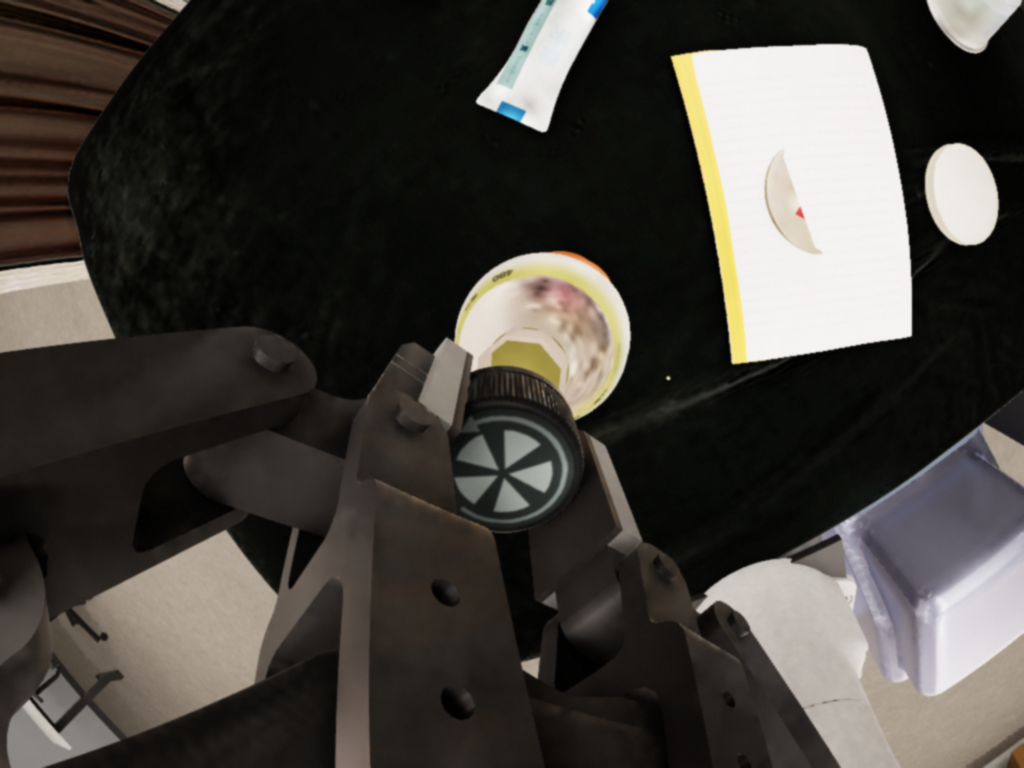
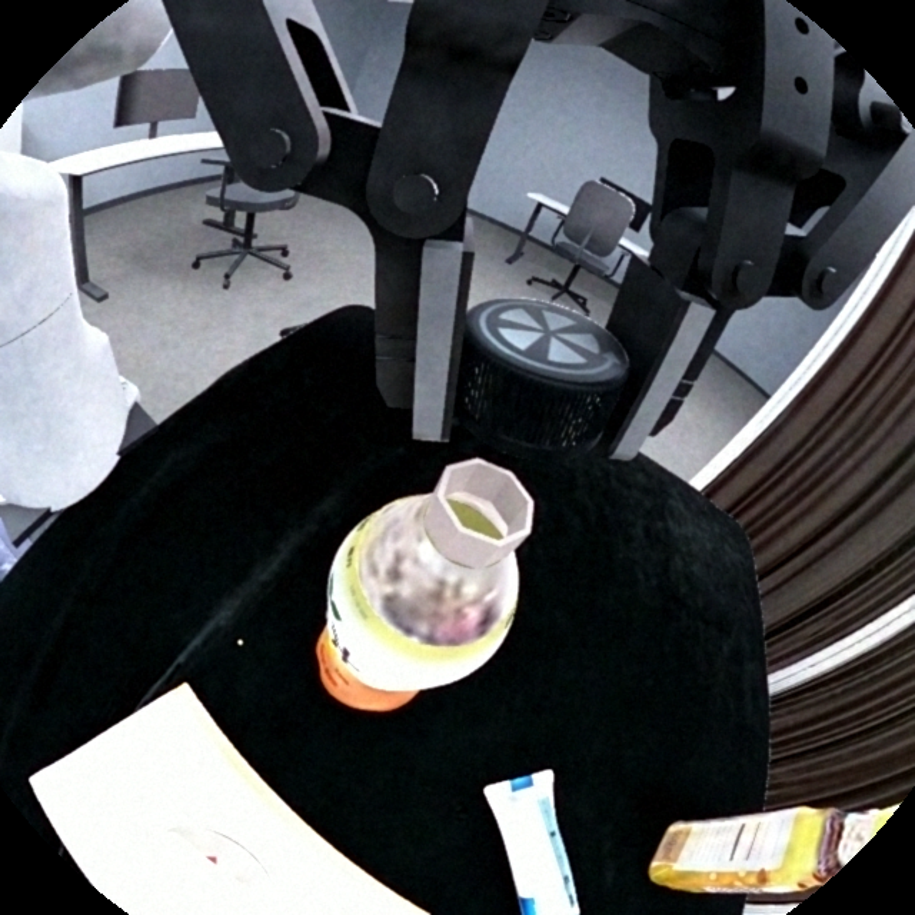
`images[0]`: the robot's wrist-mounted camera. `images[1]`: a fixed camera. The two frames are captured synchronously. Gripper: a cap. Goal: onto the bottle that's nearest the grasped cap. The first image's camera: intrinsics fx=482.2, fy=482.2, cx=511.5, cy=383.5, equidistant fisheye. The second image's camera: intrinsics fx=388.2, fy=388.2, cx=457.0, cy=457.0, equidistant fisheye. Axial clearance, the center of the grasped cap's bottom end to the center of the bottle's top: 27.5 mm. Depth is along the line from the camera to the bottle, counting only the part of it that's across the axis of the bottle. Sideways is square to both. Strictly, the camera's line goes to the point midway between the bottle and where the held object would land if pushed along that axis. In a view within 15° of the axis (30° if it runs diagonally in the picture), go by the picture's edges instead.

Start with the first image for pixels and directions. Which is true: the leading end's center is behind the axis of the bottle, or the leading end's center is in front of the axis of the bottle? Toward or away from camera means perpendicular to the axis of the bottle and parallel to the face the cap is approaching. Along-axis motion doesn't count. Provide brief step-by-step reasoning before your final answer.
The first image: leading end at (502, 432), bottle at (520, 380)
The second image: leading end at (527, 402), bottle at (488, 499)
Let g be the gap along the axis, d the offset away from the first image's camera, and s the offset to the right in the first image
s ≈ 2.1 mm
In the first image it looks 12.0 mm out along the axis: 0.3 g + 0.96 d - 0.03 s = 12.0
In the second image it looks 20.2 mm out along the axis: 0.69 g + 0.55 d - 0.47 s = 20.2
Solving: g = 27.6 mm, d = 4.0 mm
Answer: behind

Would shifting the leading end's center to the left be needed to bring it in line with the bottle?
yes

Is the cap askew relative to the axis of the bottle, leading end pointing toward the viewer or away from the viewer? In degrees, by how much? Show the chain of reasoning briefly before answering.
Leading end at (502, 432)
10 mm back along its center line: (503, 456)
If it were straight, that would be at (494, 450)
The difference has a component of 1.4 px away from the viewer
At about 4.46 px/mm, that's 1.4 / 4.46 = 0.3 mm
Its tail end leans asin(0.3 / 10) = 2° that way, so its leading end points toward the viewer
Answer: toward, 2 degrees

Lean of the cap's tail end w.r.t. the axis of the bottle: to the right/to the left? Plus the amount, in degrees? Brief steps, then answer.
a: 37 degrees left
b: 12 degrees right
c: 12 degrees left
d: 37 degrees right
Leading end at (502, 432)
10 mm back along its center line: (503, 456)
If it were straight, that would be at (494, 450)
The difference has a component of 10.6 px to the right
At about 4.98 px/mm, that's 10.6 / 4.98 = 2.1 mm
Its tail end leans asin(2.1 / 10) = 12° that way, so its leading end points to the left
Answer: b
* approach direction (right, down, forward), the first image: [0.16, -0.27, 0.95]
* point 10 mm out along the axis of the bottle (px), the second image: (505, 473)
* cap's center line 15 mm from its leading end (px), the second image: (547, 338)
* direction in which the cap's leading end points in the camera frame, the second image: [-0.13, 0.67, 0.73]
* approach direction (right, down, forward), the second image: [-0.34, 0.64, 0.69]
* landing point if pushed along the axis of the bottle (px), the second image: (476, 484)
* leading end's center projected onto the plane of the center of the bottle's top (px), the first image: (520, 396)
